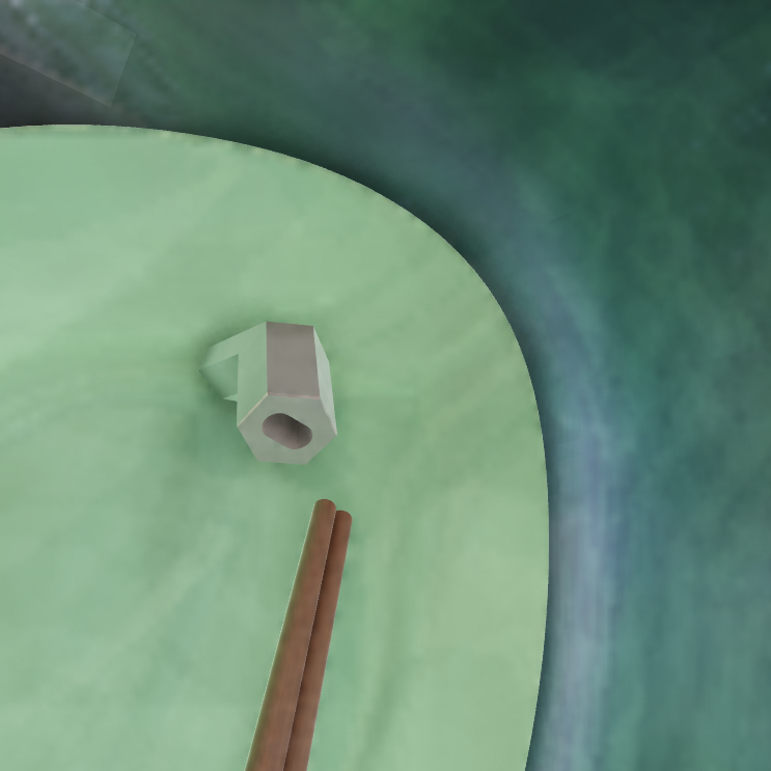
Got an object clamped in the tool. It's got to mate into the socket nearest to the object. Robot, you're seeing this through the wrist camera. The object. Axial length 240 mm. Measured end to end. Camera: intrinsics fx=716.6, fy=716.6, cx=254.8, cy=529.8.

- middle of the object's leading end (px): (333, 510)
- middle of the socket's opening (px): (287, 431)
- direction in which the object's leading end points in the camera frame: [0.23, -0.76, 0.60]
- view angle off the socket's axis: 41.1°
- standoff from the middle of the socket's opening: 15.5 mm
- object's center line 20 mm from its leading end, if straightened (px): (342, 603)
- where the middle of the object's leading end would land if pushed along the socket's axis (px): (327, 450)

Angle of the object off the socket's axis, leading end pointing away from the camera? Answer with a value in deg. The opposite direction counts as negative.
-1.5

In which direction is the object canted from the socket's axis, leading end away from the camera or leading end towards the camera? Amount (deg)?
1.5° towards

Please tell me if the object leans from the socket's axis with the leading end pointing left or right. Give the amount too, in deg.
13.7° right

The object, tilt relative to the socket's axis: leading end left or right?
right

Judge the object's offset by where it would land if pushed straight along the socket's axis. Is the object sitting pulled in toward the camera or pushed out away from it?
Pushed out away from the camera, 5.6 mm.
